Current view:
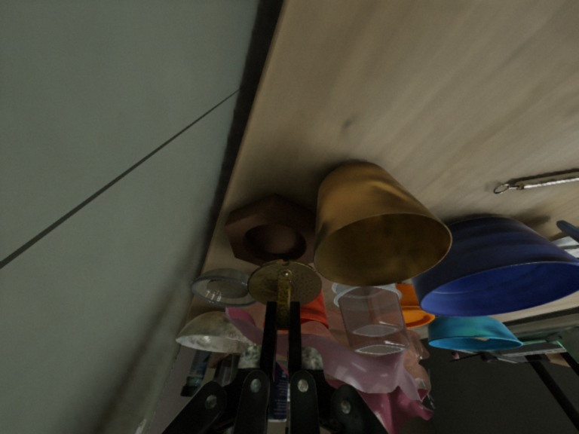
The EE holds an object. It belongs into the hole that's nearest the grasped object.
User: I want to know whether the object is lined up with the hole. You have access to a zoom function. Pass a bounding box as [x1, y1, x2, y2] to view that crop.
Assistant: [170, 190, 370, 390]
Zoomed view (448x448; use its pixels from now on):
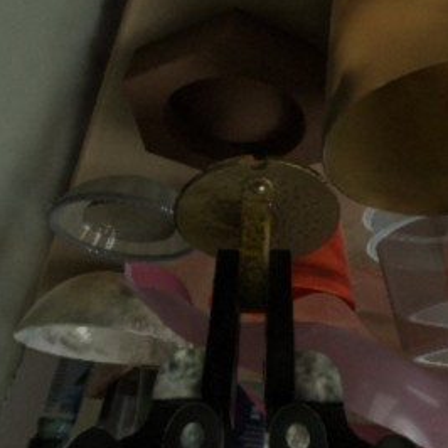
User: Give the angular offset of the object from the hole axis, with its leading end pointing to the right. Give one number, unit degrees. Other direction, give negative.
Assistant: -4
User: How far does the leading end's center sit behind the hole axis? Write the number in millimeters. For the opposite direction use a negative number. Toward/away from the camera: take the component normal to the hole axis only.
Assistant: 3
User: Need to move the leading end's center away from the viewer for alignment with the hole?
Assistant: No
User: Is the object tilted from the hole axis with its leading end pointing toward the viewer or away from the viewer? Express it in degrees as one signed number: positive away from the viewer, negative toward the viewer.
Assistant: 12
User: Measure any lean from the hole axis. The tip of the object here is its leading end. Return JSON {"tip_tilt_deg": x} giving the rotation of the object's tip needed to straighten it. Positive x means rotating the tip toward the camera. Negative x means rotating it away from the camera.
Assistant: {"tip_tilt_deg": 12}
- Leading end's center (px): (257, 210)
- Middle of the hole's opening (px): (234, 125)
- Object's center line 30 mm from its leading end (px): (259, 294)
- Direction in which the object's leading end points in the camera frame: [-0.04, -0.54, 0.84]
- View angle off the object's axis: 53 deg
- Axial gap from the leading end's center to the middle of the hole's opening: 34 mm
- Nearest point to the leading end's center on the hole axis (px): (225, 203)
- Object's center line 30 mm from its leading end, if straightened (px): (252, 303)
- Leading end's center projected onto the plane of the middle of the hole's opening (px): (262, 132)
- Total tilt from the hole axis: 13 deg
